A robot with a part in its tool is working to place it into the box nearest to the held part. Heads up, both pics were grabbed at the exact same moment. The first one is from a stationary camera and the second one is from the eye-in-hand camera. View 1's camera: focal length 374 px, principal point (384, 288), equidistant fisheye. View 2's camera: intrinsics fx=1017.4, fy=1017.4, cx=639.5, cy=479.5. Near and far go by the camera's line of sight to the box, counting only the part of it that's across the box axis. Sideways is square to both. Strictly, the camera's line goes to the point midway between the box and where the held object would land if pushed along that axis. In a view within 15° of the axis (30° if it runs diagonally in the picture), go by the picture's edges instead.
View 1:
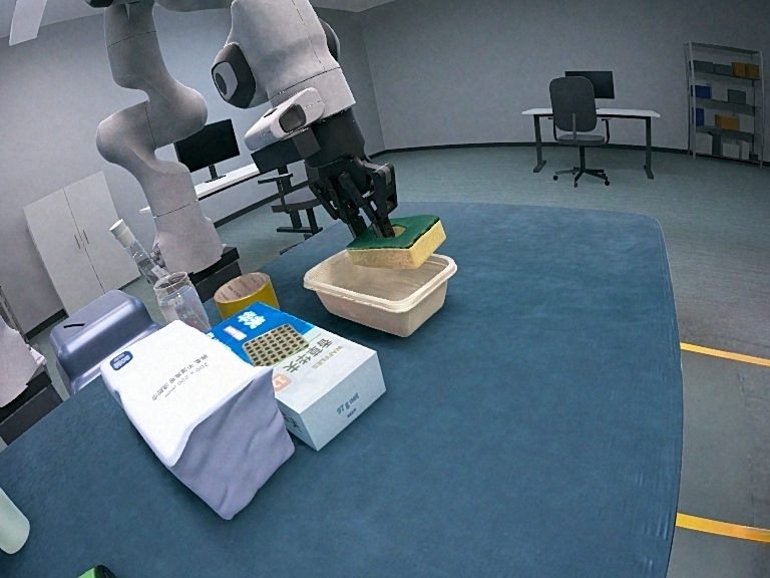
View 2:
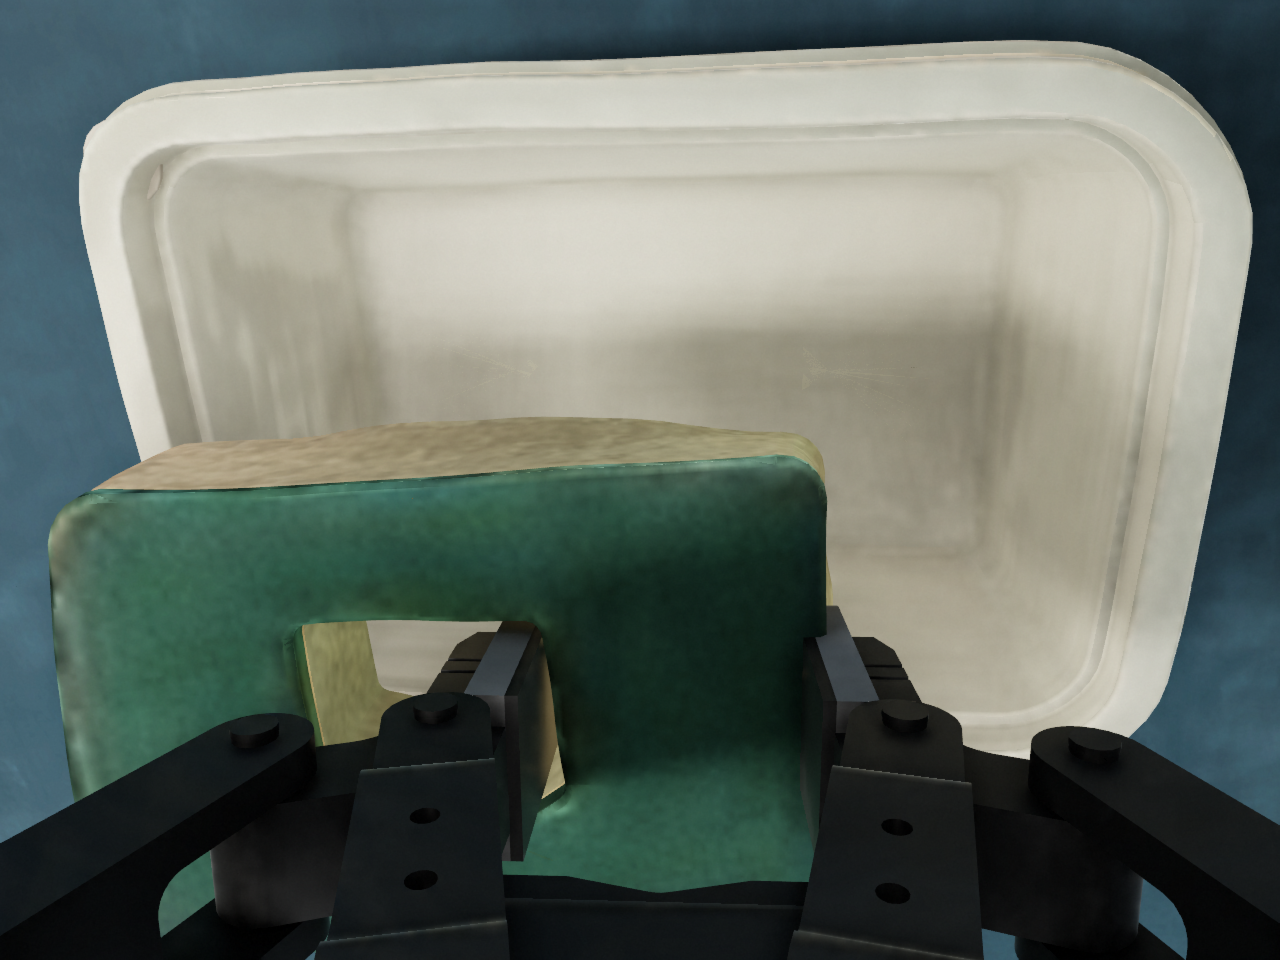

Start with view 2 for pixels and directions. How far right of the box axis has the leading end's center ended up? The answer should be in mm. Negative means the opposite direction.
-8.3
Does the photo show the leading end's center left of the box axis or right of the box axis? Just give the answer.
left
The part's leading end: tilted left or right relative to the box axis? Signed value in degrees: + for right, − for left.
0
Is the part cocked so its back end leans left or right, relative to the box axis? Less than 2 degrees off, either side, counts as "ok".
ok
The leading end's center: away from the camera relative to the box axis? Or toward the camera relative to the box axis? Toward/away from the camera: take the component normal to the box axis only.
away
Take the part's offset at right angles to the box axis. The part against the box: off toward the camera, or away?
away
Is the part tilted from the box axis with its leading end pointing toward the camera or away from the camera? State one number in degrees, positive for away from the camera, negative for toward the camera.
12
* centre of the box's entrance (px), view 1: (375, 269)
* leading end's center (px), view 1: (397, 251)
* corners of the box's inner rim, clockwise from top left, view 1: (301, 277), (358, 245), (455, 260), (399, 304)
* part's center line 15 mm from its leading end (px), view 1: (392, 241)
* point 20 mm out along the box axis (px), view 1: (372, 254)
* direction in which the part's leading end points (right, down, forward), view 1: [0.37, 0.78, 0.50]
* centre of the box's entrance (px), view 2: (628, 469)
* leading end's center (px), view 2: (494, 633)
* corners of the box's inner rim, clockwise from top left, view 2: (100, 138), (1219, 107), (1103, 766), (232, 711)
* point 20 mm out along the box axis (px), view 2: (607, 518)
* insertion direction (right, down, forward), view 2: [0.15, -0.39, 0.91]
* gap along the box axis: 17.0 mm
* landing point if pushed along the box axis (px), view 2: (520, 584)
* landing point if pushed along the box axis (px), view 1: (399, 263)
